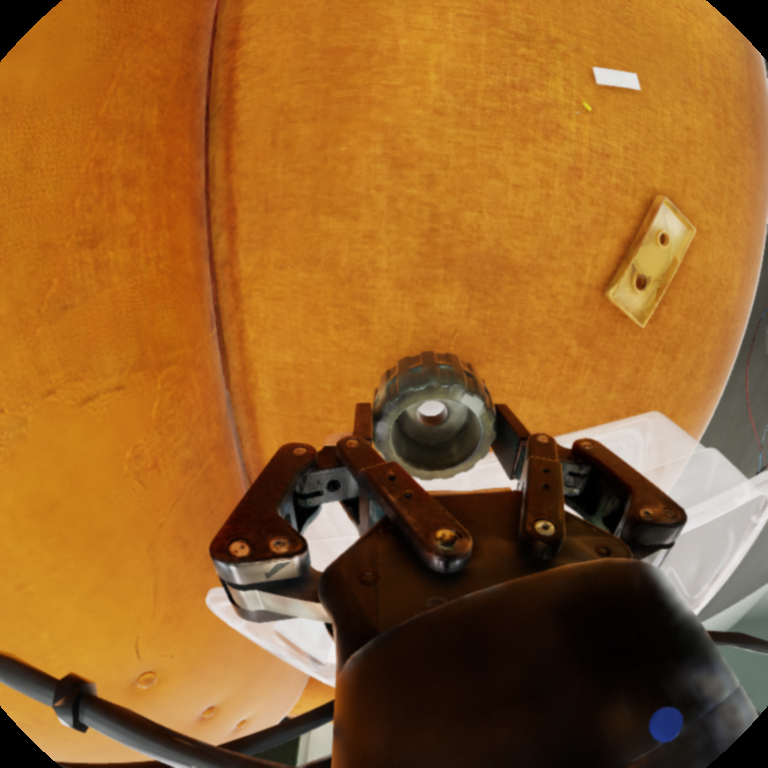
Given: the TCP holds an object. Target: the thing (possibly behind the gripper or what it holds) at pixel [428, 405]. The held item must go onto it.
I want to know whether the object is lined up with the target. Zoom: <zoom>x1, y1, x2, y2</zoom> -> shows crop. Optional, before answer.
<zoom>330, 320, 510, 500</zoom>
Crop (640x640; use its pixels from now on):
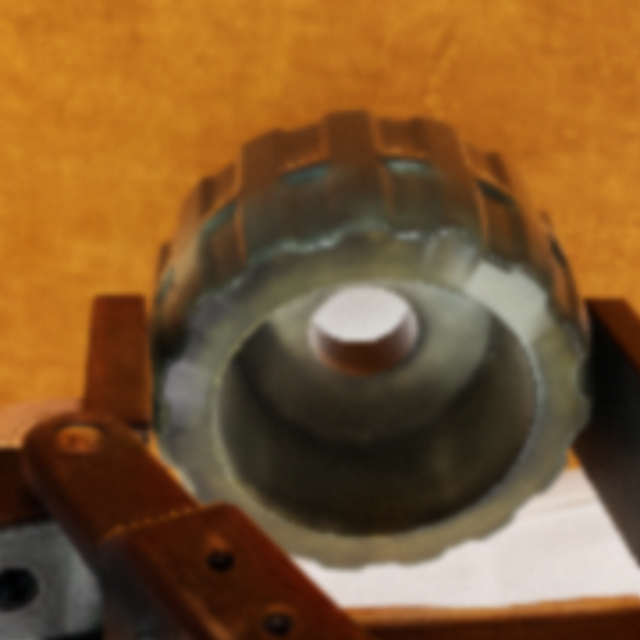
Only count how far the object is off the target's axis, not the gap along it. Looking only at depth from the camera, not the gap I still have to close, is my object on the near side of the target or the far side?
It's on the near side.
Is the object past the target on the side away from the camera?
No
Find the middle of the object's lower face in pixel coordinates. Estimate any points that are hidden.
(358, 295)
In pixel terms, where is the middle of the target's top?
(349, 305)
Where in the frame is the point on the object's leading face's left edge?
(157, 325)
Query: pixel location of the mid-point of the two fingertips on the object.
(351, 349)
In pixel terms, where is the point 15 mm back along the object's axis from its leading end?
(366, 353)
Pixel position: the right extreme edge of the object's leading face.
(560, 265)
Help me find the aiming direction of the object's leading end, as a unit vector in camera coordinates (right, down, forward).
[0.04, -0.48, 0.87]
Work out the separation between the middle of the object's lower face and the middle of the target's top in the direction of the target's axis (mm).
14.6
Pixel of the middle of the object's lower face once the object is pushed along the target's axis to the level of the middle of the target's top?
(350, 247)
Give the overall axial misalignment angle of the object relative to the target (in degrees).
1
